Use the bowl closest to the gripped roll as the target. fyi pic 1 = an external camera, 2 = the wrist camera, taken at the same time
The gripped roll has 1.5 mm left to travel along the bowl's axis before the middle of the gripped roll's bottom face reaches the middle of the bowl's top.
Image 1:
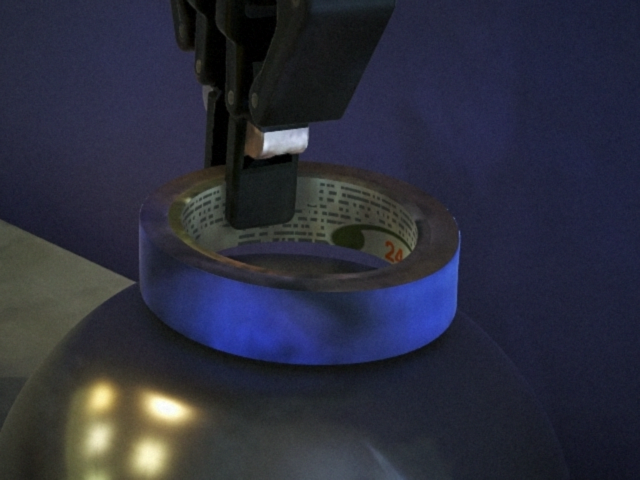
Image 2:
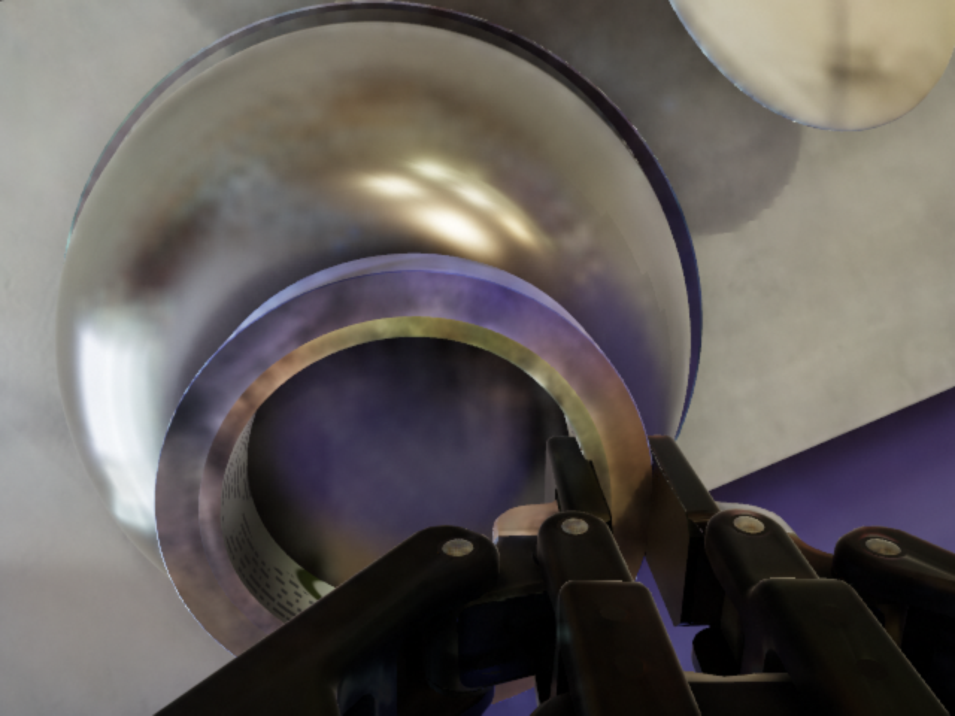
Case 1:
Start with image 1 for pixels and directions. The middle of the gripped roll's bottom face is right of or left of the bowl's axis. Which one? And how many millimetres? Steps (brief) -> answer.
Leading end at [299, 290], bowl at [293, 314]
Gap along the axis ≈ 1.5 mm
Pushed straight on, it lands at [299, 295]
Its miss has a component of 4.9 px right
Scale that way ≈ 3.34 px/mm
Offset = 4.9 / 3.34 = 1.5 mm
Answer: right, 1.5 mm
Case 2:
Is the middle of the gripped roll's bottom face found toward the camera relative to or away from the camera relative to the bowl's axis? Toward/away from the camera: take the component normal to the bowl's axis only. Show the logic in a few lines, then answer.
Image 1: leading end at [299, 290], bowl at [293, 314]
Image 2: leading end at [410, 466], bowl at [357, 435]
Let g be the gap along the axis, d the offset away from image 1's camera, and s the offset to the right in image 1
s ≈ 1.5 mm
In image 1 it looks 7.3 mm out along the axis: 0.9 g + 0.44 d = 7.3
In image 2 it looks 13.2 mm across the axis (right is positive): 0.99 d - 0.11 s = 13.2
Solving: g = 1.5 mm, d = 13.5 mm
Answer: away
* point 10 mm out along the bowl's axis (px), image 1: [294, 284]
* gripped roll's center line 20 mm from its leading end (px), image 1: [303, 230]
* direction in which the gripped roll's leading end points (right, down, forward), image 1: [-0.06, 0.91, 0.41]
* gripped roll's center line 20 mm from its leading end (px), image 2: [404, 508]
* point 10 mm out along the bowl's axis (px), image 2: [351, 453]
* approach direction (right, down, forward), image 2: [-0.03, -0.28, 0.96]
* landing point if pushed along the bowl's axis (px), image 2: [410, 464]
